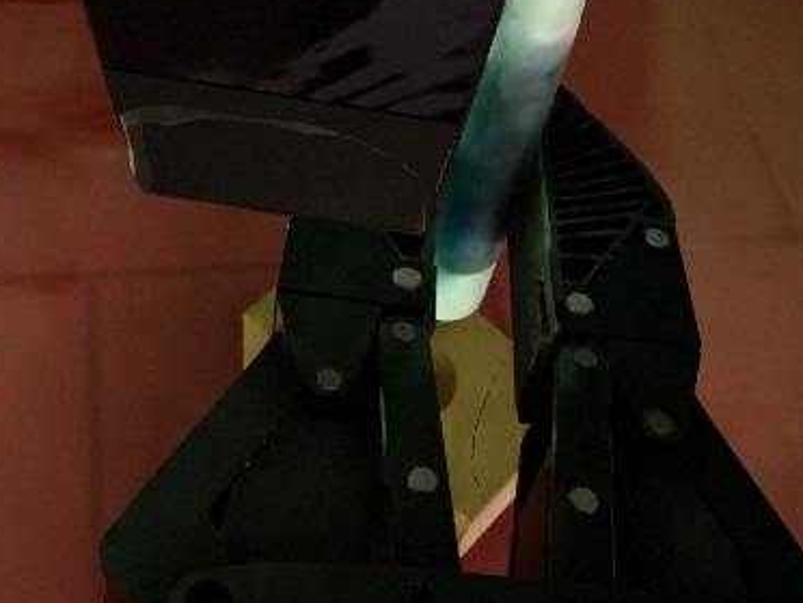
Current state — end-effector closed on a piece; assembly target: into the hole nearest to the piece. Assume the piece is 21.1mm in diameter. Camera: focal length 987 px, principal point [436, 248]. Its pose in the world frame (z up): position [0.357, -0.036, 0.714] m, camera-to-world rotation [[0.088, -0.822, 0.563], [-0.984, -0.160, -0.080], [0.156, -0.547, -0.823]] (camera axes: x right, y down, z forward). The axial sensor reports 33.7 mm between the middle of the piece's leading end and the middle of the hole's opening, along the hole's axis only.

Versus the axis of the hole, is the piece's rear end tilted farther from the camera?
Yes
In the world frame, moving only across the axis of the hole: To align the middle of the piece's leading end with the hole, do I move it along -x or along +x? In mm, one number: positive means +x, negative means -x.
-6.3
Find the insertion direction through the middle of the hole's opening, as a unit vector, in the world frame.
[0.00, 0.00, -1.00]
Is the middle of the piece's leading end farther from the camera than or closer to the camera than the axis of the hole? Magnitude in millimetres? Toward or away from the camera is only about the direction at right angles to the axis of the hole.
Farther, 6.4 mm
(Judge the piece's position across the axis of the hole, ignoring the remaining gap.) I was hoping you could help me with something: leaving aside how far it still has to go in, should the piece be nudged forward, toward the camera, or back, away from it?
forward
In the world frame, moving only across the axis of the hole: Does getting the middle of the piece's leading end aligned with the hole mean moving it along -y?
No
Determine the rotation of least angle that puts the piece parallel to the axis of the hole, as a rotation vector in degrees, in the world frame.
[-1, -10, 0]
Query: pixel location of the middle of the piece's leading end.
[439, 288]
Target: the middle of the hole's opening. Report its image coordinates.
[412, 377]
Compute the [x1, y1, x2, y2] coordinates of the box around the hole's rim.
[367, 337, 456, 420]
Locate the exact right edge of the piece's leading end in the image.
[481, 300]
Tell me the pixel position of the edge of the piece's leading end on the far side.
[449, 258]
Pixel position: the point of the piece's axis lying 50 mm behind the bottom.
[488, 119]
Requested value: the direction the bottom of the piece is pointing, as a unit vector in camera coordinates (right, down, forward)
[-0.18, 0.68, 0.71]
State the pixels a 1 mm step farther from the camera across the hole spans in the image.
3.6
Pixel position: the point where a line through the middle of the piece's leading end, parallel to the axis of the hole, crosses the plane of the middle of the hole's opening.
[418, 356]
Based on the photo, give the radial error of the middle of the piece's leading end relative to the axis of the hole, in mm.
6.4 mm
